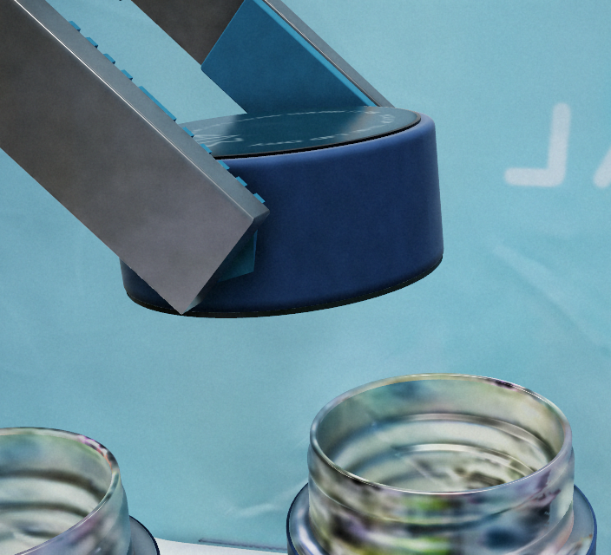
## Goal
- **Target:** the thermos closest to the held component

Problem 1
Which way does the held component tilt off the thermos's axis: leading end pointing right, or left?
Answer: Right
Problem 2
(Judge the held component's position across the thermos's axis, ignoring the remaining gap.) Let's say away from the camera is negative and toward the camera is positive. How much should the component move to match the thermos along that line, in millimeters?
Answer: +12 mm
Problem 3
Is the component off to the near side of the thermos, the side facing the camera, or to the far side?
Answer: far
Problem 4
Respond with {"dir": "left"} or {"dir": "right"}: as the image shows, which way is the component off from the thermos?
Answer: {"dir": "left"}
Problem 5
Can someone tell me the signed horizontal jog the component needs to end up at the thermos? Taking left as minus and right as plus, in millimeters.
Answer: +30 mm
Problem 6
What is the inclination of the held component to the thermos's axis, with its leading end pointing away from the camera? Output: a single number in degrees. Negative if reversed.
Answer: -3
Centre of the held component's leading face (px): (286, 266)
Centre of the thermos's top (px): (440, 425)
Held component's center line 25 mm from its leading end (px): (271, 142)
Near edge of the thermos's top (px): (452, 494)
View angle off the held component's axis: 75°
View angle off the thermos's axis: 63°
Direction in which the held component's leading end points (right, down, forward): [0.08, 0.96, 0.28]
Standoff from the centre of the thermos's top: 30 mm
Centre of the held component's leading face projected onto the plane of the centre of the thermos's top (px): (293, 403)
